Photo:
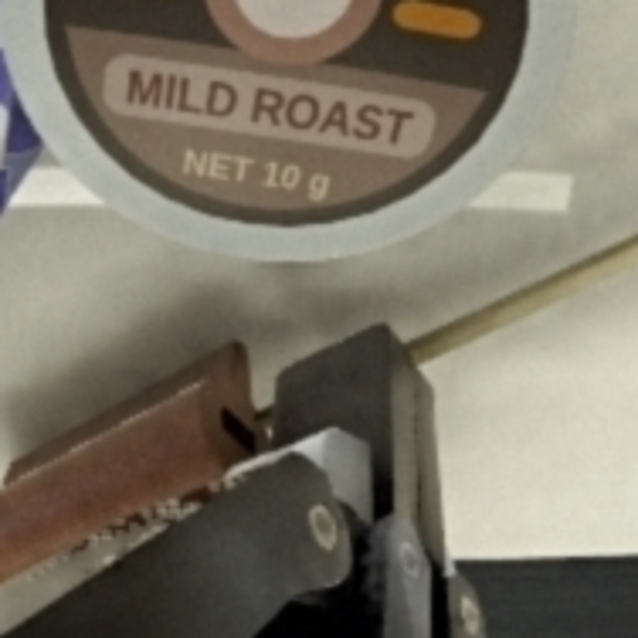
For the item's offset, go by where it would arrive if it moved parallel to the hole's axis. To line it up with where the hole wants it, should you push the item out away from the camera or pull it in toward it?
Pull in

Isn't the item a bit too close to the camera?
No

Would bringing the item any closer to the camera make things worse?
No
